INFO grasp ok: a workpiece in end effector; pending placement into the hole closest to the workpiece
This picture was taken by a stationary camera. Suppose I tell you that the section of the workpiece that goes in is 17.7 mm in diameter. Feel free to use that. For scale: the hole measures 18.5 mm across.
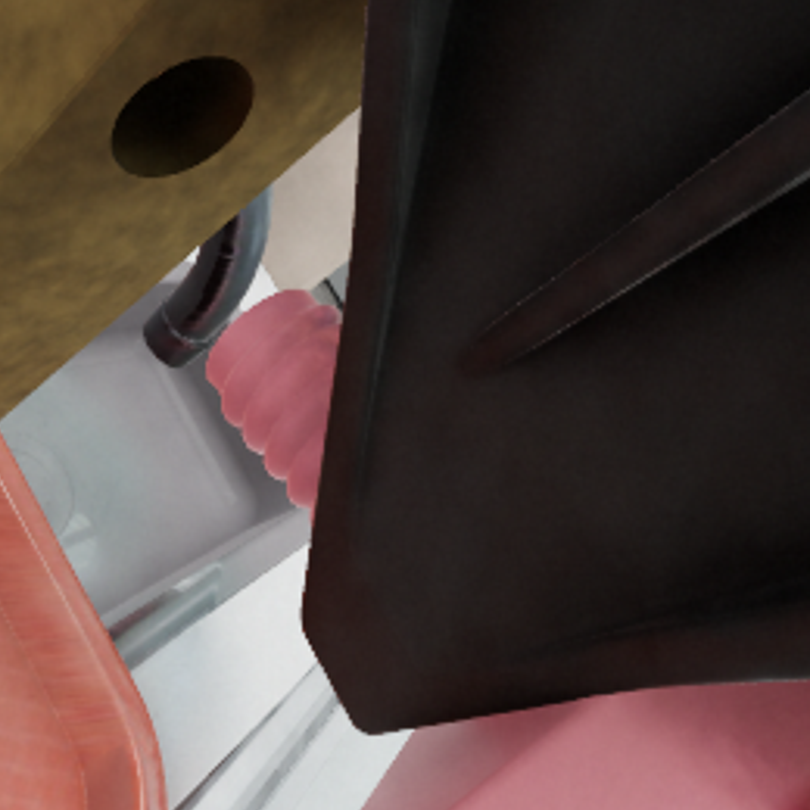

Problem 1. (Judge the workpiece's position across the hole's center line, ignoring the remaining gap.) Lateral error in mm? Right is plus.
-4.9 mm
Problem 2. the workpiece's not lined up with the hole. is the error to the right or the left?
to the left
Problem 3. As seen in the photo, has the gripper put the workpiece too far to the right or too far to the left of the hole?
It has put it too far to the left.
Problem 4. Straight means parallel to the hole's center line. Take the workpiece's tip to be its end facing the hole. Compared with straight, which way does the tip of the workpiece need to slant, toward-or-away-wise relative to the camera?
Toward the camera
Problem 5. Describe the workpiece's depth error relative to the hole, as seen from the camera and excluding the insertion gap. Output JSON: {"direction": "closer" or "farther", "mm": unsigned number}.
{"direction": "farther", "mm": 5.0}
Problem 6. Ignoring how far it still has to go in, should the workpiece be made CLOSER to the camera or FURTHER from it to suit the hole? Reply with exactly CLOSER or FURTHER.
CLOSER
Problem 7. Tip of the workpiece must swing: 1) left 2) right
2
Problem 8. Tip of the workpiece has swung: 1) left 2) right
1
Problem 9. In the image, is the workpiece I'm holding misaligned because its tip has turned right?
No
